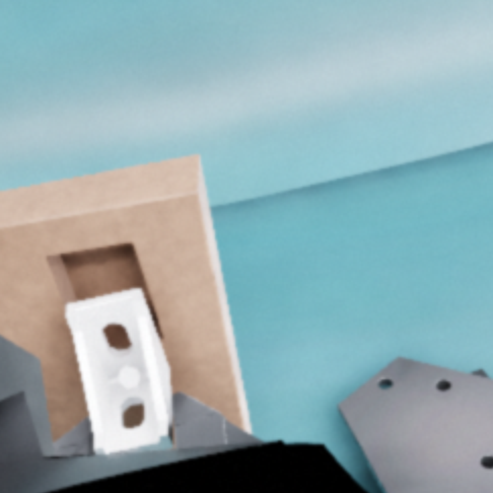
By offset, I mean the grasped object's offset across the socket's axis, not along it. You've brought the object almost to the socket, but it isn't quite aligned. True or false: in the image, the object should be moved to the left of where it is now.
True
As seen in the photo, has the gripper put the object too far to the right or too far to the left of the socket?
It has put it too far to the right.
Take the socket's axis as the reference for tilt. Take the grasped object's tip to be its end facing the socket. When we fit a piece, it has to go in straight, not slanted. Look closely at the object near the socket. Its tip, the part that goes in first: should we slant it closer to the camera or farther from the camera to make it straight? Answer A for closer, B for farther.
A
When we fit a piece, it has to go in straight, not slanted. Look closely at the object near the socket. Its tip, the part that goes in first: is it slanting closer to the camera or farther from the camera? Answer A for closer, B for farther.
B
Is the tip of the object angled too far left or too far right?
Too far left
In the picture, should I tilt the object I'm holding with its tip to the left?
No
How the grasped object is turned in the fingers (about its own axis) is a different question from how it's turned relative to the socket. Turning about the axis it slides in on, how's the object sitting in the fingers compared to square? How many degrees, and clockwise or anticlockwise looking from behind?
2 degrees clockwise
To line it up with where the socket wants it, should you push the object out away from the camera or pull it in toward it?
Pull in
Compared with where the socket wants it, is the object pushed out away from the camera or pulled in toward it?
Pushed out
